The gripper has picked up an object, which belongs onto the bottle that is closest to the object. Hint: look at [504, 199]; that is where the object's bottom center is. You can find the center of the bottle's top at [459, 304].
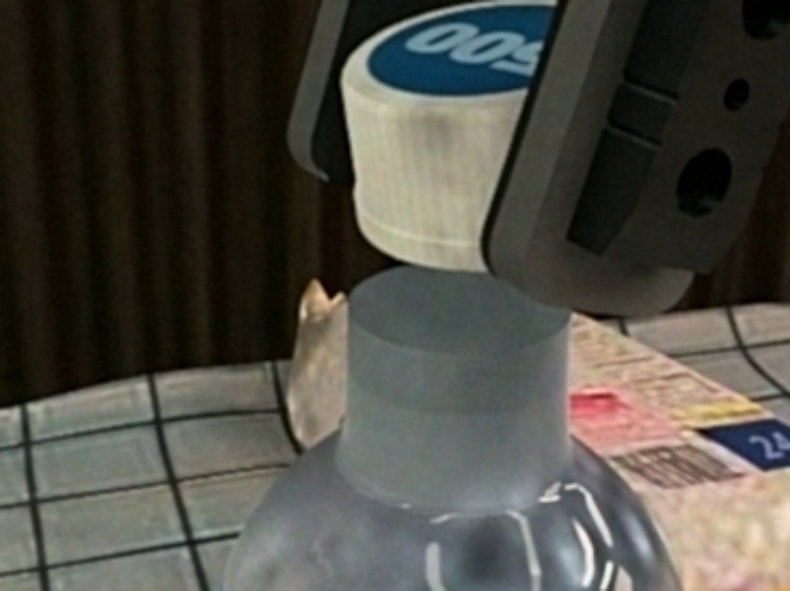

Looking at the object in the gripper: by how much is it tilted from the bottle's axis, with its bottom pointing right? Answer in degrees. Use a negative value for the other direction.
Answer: 7
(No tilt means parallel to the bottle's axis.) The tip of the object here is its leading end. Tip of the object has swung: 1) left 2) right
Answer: 2
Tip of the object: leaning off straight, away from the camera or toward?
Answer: Away
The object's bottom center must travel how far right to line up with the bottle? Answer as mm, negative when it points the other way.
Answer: -4.5
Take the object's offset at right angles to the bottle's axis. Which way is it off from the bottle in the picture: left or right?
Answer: Right
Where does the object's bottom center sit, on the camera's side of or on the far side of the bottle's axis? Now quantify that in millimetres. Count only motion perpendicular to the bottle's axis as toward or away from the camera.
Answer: camera's side, 1.8 mm
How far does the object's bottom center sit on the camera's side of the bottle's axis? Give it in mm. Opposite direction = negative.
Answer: 1.8
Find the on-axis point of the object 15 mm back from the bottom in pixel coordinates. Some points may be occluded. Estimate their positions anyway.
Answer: [490, 66]
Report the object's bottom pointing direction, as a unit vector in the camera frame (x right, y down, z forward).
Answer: [0.15, 0.85, 0.51]
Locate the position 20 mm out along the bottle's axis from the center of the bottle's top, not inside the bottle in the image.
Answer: [464, 132]
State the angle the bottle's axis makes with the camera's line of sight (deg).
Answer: 66 deg
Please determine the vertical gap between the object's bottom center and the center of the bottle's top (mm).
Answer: 13.3 mm
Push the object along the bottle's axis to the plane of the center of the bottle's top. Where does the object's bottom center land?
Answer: [499, 312]
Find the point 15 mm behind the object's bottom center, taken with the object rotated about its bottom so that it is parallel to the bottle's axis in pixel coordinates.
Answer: [509, 60]
